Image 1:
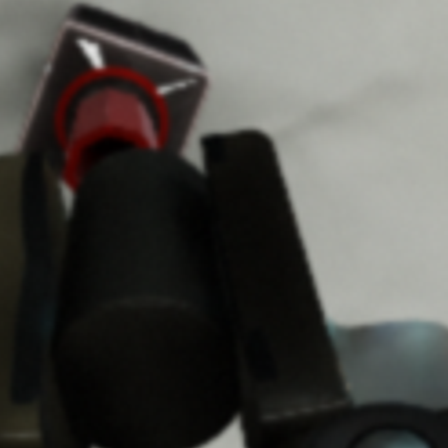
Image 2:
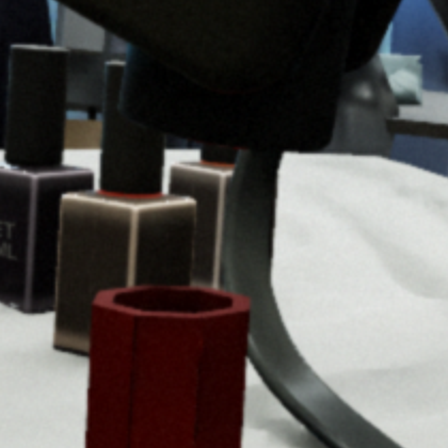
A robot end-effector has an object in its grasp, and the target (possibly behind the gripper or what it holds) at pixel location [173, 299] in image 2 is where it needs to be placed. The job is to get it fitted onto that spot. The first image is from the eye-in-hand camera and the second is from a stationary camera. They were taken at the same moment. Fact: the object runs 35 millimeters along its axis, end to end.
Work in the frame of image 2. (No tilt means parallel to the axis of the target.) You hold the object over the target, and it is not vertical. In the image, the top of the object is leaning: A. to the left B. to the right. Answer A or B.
B
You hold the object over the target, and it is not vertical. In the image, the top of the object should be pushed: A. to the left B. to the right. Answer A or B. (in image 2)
A
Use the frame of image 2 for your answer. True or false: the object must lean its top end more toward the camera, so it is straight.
False
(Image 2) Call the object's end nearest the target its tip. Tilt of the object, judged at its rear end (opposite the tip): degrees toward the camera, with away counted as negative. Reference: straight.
6°
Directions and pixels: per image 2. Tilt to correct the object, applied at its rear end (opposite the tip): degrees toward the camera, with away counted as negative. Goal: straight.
-6°
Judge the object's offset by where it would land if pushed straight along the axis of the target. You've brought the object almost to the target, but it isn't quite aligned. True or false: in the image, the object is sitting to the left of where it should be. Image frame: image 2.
False
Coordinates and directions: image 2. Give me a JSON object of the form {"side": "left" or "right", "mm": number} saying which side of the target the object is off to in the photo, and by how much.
{"side": "right", "mm": 3.2}
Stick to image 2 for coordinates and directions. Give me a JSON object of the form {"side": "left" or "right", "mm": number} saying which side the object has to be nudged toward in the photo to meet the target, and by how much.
{"side": "left", "mm": 3.2}
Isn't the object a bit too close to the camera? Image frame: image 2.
No
